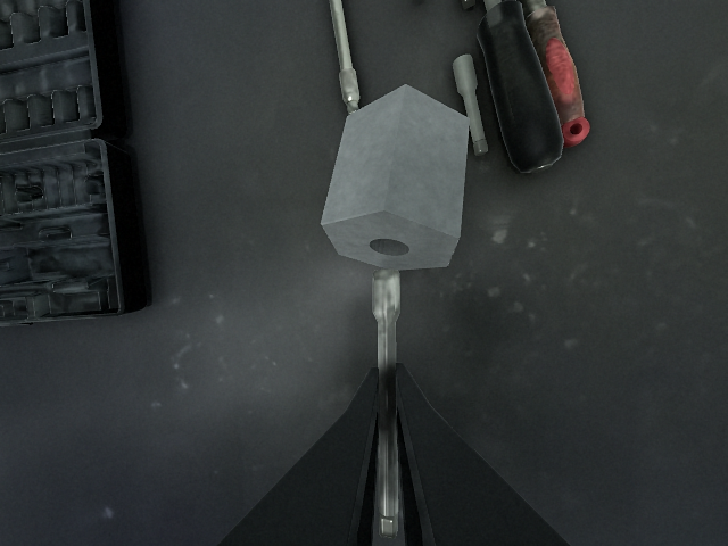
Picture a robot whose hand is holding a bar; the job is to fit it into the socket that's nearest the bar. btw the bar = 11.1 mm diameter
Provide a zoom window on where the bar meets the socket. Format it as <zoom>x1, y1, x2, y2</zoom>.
<zoom>300, 210, 500, 410</zoom>
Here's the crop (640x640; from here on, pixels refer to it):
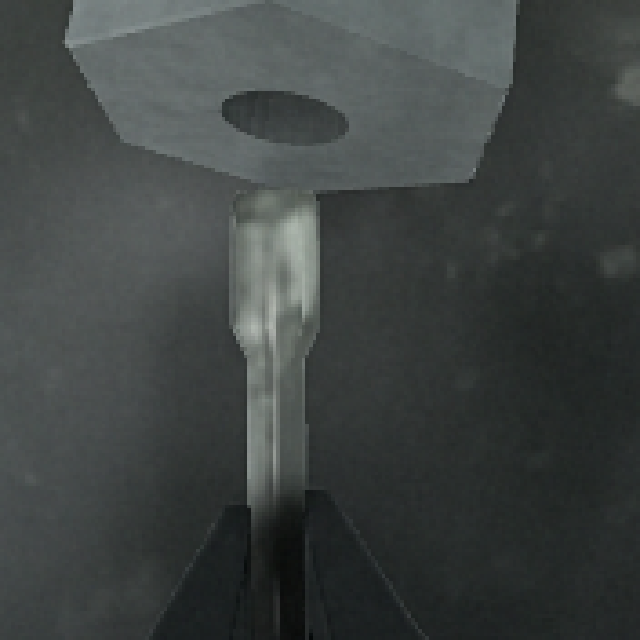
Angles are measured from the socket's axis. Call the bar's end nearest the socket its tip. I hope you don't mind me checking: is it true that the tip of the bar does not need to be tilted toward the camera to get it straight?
Yes
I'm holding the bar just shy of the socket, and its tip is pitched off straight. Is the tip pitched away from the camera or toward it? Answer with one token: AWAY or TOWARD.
TOWARD
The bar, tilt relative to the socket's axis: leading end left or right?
Left
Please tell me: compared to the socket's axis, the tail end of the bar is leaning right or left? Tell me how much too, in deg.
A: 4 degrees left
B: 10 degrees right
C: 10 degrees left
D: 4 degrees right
B
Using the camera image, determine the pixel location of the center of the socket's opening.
[284, 119]
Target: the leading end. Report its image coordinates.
[274, 192]
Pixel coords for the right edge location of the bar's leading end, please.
[317, 192]
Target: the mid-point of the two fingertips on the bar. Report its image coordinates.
[276, 539]
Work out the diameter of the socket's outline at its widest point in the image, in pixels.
130 px
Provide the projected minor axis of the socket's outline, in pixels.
52 px
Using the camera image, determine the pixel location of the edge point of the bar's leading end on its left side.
[230, 192]
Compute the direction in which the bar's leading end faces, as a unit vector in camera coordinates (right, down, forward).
[0.00, -0.99, 0.14]
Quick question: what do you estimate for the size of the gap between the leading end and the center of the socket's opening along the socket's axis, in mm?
10.3 mm
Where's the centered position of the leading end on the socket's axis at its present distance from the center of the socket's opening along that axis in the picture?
[272, 193]
